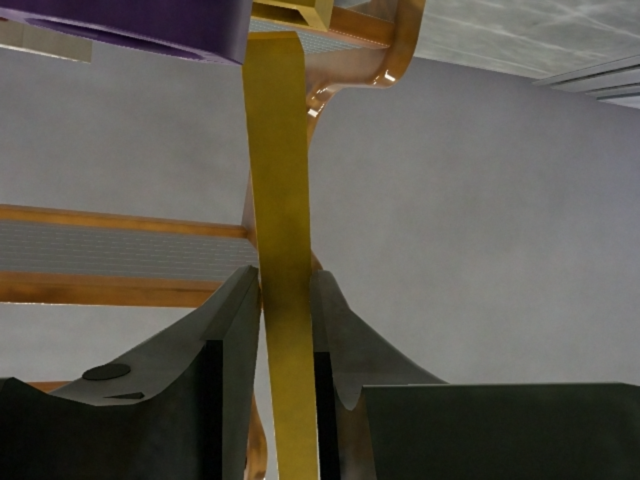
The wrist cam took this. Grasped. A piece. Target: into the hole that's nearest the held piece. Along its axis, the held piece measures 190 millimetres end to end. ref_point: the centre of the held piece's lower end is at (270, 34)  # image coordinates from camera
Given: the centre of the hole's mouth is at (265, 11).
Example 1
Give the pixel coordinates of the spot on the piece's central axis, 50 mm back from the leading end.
(283, 230)
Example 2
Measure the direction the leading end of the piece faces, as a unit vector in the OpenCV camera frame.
[-0.02, -0.87, -0.49]
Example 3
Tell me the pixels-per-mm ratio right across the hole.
4.6
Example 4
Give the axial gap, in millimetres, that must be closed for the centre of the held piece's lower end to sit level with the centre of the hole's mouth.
4.5 mm
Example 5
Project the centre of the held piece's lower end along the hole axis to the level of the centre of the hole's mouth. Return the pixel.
(274, 13)
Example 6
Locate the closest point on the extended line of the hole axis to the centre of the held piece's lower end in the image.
(262, 32)
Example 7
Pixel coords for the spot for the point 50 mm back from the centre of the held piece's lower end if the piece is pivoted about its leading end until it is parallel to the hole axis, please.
(238, 246)
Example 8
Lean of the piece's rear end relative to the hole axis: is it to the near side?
no
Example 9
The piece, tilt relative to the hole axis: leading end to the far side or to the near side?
near side
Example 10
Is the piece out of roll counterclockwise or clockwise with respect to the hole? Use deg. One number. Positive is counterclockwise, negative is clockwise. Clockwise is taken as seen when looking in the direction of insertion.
-14
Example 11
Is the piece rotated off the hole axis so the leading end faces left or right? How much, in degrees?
left, 13 degrees
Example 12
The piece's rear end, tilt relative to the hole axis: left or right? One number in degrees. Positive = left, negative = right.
-13
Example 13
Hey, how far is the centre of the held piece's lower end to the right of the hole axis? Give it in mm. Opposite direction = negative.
2.0
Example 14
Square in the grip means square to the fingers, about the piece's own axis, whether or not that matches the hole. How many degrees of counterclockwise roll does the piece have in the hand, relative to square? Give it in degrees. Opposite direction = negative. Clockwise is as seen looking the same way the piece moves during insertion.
-5
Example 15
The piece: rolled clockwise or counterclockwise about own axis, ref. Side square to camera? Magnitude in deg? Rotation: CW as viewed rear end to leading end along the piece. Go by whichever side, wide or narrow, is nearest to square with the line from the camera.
0 degrees
